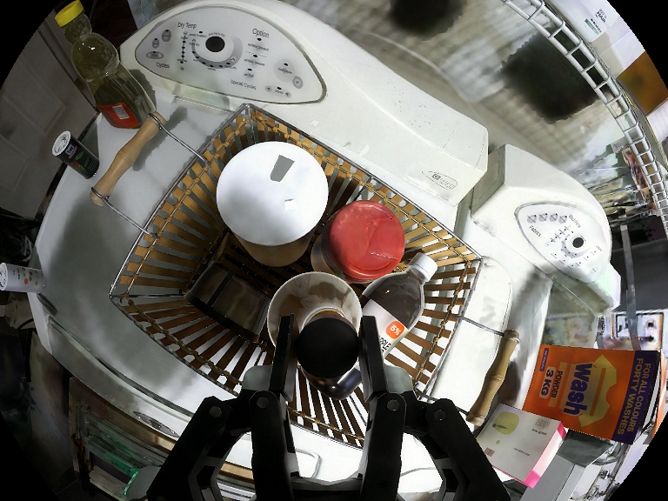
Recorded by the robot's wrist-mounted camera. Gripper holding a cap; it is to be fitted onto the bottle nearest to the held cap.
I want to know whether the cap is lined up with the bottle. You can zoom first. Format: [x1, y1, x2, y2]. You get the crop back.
[270, 280, 380, 390]
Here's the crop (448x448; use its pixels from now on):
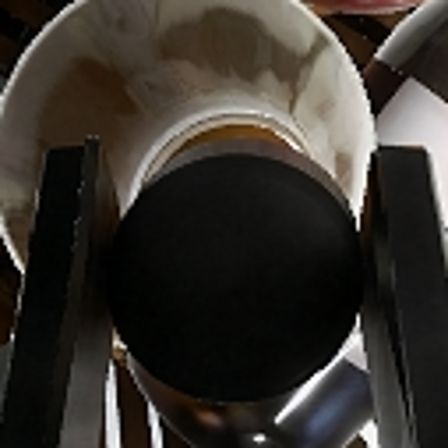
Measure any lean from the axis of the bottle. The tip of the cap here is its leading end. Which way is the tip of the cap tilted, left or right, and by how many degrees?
Right, 13 degrees
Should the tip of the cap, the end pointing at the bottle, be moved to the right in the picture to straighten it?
No
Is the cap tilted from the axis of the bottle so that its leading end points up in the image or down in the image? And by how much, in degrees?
up, 2°
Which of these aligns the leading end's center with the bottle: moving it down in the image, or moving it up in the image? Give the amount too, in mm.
up, 4.7 mm
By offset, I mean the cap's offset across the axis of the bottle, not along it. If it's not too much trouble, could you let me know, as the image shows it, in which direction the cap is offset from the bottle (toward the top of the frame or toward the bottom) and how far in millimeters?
Toward the bottom of the frame, 4.7 mm
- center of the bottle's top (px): [235, 213]
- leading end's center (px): [239, 256]
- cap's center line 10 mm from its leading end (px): [236, 275]
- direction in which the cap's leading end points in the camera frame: [0.01, 0.14, 0.99]
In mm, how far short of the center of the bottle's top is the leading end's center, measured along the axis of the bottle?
Can't tell exactly when looking along the axis: probably 0 to 14 mm. A side view would help.
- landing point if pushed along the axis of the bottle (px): [232, 249]
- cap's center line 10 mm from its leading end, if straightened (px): [256, 272]
